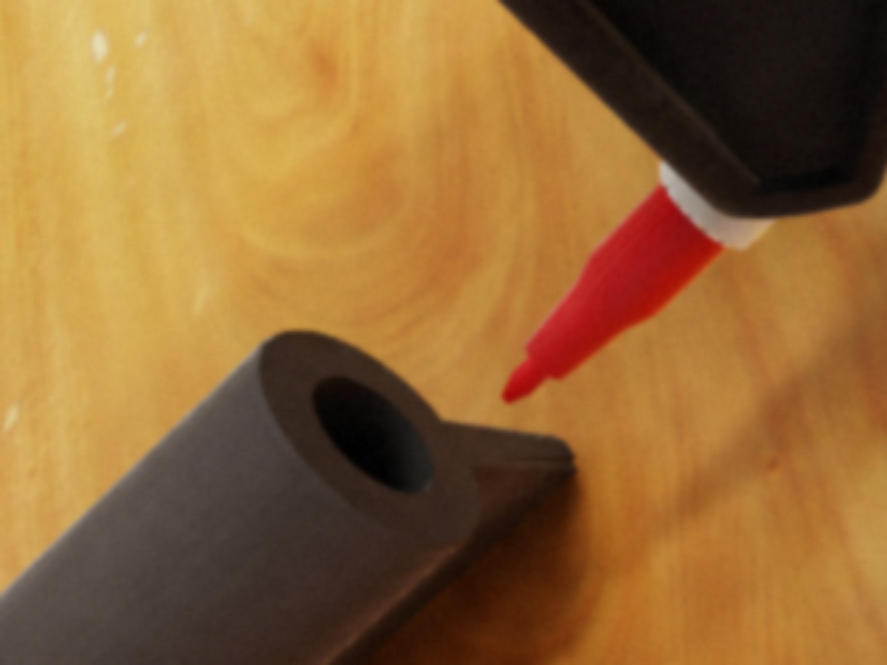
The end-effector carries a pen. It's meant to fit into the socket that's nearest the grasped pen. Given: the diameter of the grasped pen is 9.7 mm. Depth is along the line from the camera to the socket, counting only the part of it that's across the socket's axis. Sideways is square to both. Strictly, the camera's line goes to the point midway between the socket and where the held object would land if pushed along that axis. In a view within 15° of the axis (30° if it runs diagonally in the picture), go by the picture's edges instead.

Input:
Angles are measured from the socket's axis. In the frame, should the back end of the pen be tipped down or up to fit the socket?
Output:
down
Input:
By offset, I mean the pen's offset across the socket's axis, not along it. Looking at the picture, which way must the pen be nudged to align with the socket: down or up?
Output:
Up
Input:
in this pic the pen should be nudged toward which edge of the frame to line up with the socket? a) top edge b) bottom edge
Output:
a
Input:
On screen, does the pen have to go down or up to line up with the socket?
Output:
Up
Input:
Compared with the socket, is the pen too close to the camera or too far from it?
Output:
Too far
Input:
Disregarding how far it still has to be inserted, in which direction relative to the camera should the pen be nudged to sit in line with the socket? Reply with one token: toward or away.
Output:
toward
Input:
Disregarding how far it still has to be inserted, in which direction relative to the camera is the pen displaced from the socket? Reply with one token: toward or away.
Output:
away
